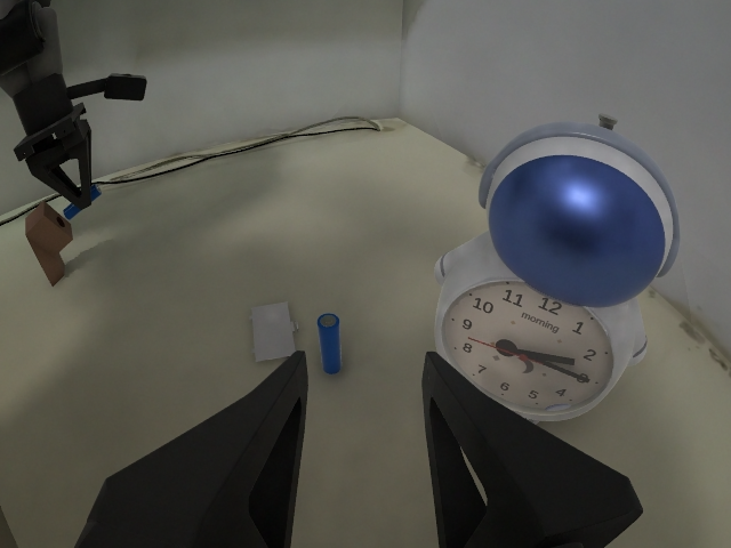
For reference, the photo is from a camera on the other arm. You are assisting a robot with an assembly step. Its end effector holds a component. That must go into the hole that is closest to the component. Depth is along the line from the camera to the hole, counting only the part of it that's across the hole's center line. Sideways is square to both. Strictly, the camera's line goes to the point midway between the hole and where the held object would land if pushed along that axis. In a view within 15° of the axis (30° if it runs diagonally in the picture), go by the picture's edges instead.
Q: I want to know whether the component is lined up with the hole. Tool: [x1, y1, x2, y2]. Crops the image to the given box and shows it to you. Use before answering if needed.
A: [0, 140, 120, 260]
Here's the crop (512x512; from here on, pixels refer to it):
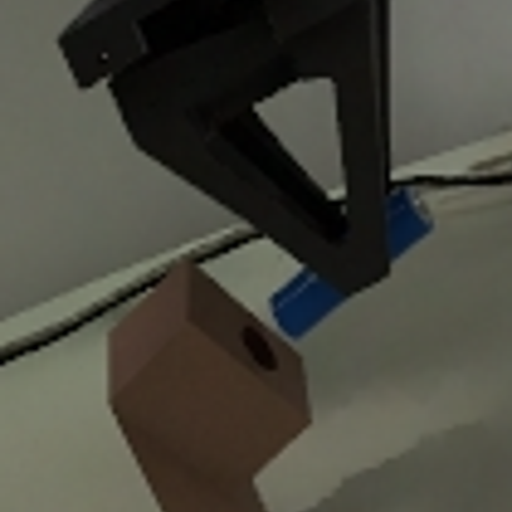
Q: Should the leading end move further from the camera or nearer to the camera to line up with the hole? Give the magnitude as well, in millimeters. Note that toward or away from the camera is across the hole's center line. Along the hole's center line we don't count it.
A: Can't tell exactly from this view: somewhere between 1.0 mm nearer and 13.0 mm further. A closer look or another angle would help.
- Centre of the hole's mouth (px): (259, 348)
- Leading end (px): (283, 319)
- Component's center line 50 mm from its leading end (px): (422, 205)
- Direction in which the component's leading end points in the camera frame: [-0.80, 0.55, -0.22]
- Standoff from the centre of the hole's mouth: 12.5 mm
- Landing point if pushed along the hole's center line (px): (252, 349)
